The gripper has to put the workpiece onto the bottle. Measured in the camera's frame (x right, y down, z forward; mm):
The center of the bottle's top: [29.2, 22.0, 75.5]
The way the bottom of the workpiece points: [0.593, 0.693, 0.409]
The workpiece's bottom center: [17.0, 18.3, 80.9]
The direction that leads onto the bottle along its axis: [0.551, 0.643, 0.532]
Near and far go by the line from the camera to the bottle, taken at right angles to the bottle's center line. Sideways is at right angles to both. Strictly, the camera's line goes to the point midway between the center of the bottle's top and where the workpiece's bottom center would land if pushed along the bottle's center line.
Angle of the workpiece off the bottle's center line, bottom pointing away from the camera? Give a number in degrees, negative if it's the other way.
-8
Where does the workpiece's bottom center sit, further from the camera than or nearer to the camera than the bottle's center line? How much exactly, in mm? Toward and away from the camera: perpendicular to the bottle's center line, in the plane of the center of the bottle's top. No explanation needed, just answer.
further, 9.6 mm
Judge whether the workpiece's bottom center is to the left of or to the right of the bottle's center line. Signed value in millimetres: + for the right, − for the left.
-7.7
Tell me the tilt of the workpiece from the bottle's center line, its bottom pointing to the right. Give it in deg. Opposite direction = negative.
1
